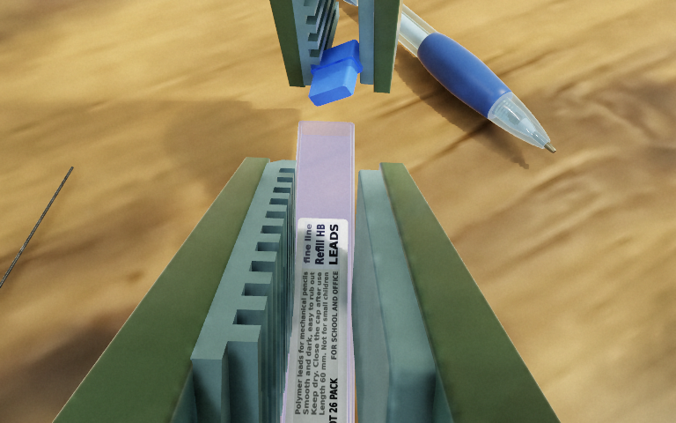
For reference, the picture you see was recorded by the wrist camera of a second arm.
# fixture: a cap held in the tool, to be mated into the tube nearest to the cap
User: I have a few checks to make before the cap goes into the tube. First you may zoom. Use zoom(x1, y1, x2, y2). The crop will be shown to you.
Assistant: zoom(270, 10, 410, 150)
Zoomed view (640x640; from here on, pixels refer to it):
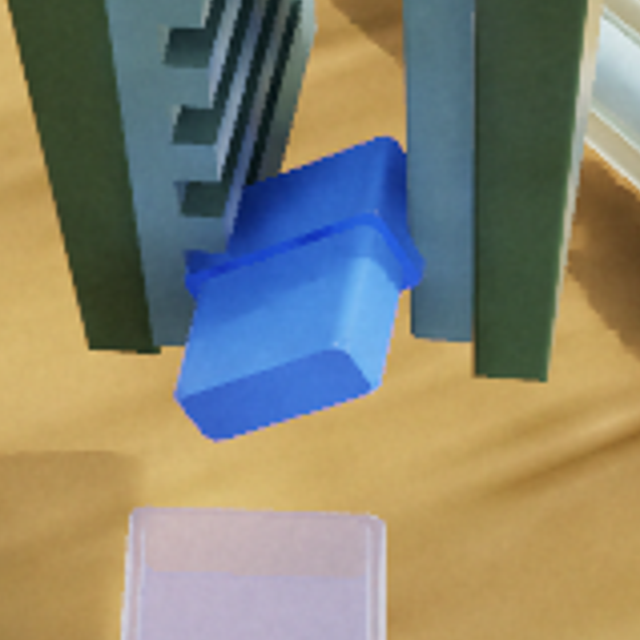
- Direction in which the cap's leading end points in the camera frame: [-0.16, 0.83, -0.54]
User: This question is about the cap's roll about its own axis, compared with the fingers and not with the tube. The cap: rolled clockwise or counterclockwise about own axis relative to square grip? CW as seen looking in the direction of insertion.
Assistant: Clockwise
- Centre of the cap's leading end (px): (274, 396)
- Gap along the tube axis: 8.7 mm
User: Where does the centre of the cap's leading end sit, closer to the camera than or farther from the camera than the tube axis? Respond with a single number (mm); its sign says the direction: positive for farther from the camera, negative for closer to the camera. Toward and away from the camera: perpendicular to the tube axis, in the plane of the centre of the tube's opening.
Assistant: -0.1
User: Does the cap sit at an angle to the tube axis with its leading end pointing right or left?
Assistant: Left
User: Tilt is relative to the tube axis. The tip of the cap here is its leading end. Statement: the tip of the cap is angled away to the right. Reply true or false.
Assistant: false
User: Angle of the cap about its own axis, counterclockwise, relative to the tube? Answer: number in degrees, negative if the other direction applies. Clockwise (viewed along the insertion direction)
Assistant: -33
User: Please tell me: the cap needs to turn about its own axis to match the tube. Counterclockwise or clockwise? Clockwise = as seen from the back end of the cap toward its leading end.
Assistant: Counterclockwise
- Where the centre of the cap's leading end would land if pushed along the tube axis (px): (270, 546)
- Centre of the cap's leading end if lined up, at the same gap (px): (261, 396)
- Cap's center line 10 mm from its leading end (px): (310, 241)
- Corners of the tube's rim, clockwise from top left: (143, 512), (372, 521), (366, 580), (144, 572)
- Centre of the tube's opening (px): (256, 546)
